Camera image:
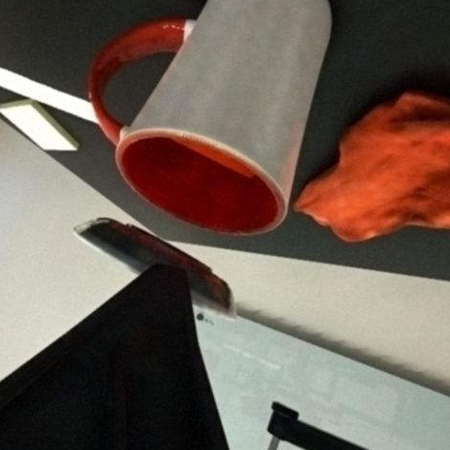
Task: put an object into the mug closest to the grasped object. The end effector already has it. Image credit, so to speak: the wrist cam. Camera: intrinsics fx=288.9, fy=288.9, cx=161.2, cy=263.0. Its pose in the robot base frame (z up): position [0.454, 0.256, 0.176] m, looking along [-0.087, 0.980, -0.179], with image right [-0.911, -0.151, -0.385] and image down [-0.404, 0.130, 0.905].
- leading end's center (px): (170, 246)
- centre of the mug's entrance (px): (195, 195)
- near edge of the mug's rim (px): (214, 150)
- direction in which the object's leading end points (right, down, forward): [0.48, -0.87, -0.02]
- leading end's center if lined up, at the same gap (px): (171, 249)
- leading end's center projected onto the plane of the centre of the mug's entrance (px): (193, 190)
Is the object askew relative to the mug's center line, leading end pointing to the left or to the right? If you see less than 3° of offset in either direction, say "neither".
right
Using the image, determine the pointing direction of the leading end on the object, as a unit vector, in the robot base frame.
[-0.09, -0.21, -0.97]
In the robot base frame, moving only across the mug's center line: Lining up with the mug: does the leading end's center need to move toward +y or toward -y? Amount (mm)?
4 mm +y
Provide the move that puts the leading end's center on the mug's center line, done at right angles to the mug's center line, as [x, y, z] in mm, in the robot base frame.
[-1.9, 4.0, 0.0]
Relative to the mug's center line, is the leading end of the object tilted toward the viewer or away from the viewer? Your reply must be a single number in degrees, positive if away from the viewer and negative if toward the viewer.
-12
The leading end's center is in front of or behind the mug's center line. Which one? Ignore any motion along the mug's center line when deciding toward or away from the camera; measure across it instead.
in front
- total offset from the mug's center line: 4 mm
